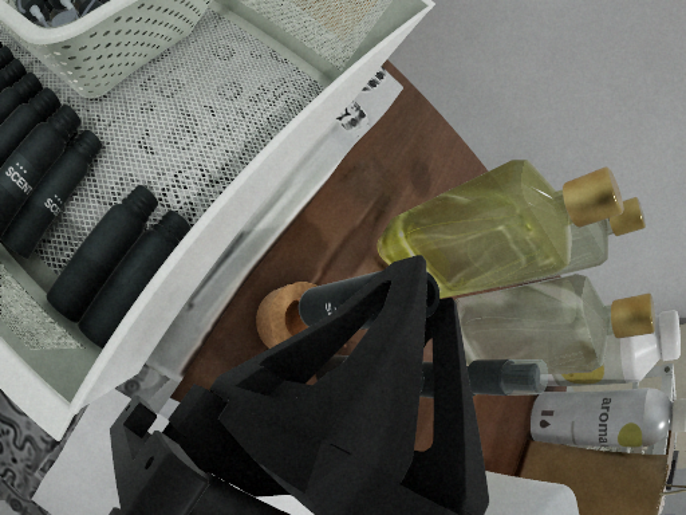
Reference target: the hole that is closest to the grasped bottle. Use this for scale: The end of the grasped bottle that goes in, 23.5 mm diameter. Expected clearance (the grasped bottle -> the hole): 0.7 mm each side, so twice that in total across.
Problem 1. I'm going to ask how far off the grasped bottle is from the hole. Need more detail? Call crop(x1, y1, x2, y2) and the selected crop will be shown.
crop(230, 250, 370, 390)
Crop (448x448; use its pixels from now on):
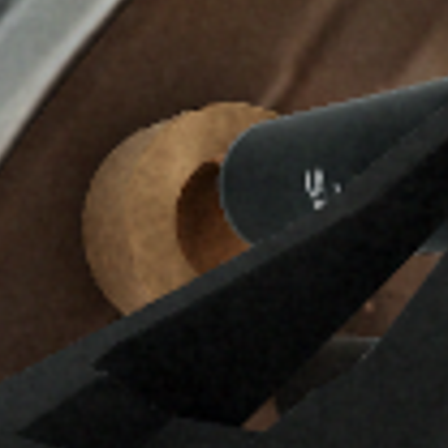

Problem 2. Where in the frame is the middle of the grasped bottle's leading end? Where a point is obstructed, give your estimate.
(276, 188)

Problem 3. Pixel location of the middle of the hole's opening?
(240, 221)

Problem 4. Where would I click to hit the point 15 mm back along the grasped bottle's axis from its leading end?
(321, 182)

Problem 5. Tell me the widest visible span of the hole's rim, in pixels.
139

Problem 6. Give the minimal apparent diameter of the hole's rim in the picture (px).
126

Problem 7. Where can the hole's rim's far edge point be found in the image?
(300, 210)

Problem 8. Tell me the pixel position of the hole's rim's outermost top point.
(227, 153)

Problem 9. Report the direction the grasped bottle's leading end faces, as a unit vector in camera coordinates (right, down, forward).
[-0.55, 0.19, 0.82]

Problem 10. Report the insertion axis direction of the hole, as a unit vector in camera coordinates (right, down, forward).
[-0.52, 0.22, 0.83]

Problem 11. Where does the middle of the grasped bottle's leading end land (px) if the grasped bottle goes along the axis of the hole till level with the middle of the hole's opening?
(250, 193)

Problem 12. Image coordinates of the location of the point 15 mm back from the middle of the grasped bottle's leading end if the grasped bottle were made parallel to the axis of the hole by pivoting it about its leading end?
(318, 179)

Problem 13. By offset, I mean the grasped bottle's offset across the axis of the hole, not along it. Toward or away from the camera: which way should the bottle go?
Toward the camera

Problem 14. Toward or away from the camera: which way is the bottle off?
Away from the camera

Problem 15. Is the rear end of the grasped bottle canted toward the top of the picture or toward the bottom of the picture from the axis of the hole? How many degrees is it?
2.0° down
